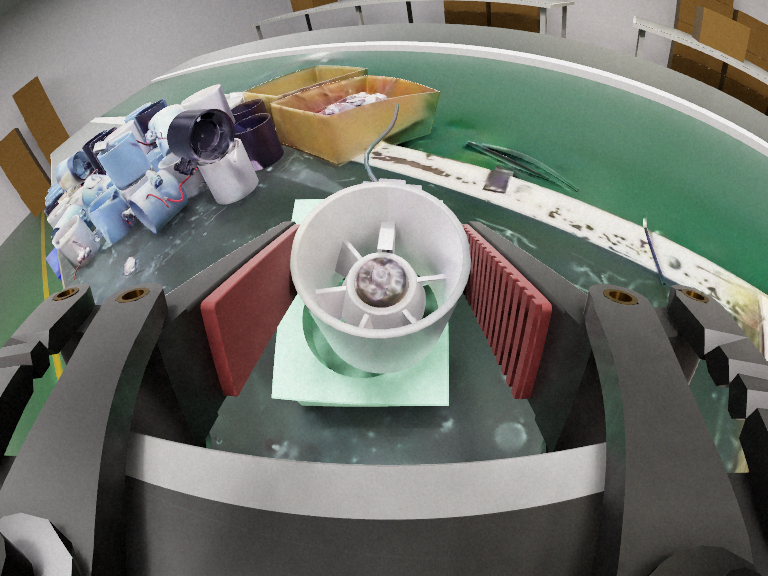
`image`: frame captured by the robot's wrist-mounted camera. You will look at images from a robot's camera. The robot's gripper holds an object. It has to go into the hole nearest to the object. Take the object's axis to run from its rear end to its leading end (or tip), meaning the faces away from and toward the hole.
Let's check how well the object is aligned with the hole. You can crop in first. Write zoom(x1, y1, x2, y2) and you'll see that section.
zoom(180, 160, 510, 490)
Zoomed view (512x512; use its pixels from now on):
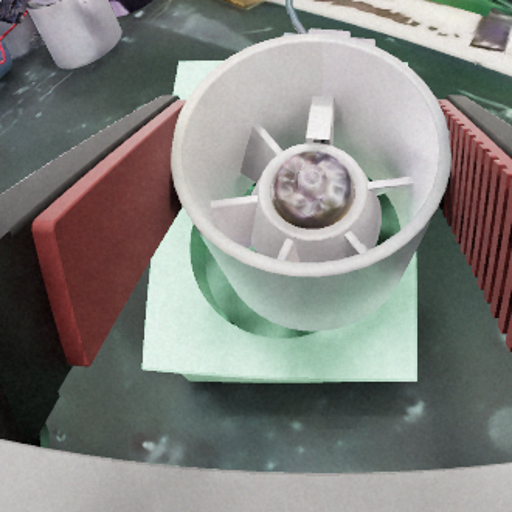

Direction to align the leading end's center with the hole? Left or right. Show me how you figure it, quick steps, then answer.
Leading end at [314, 237], hole at [282, 243]
Gap along the axis ≈ 4.9 mm
Pushed straight in, it lands at [315, 241]
Its miss has a component of 32.8 px right
Scale that way ≈ 3.32 px/mm
Offset = 32.8 / 3.32 = 9.9 mm
Answer: left

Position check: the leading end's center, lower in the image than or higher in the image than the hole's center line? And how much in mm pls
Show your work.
Leading end at [314, 237], hole at [282, 243]
Gap along the axis ≈ 4.9 mm
Pushed straight in, it lands at [315, 241]
Its miss has a component of 1.7 px up in the image
Scale that way ≈ 3.22 px/mm
Offset = 1.7 / 3.22 = 0.5 mm
Answer: higher, 0.5 mm

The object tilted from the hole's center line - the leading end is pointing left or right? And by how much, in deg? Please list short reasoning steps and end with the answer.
Leading end at [314, 237]
50 mm back along its center line: [310, 150]
If it were straight, that would be at [309, 175]
The difference has a component of 1.5 px right
At about 4.89 px/mm, that's 1.5 / 4.89 = 0.3 mm
Its rear end leans asin(0.3 / 50) = 0° that way
Answer: 0°

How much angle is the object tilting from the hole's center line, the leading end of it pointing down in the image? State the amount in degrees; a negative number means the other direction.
6

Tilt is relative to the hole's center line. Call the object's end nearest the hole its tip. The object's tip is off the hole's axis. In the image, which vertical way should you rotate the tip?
Up
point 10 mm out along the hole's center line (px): [279, 234]
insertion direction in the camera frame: [0.02, 0.32, 0.95]
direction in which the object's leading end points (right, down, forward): [0.01, 0.42, 0.91]
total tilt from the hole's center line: 6°
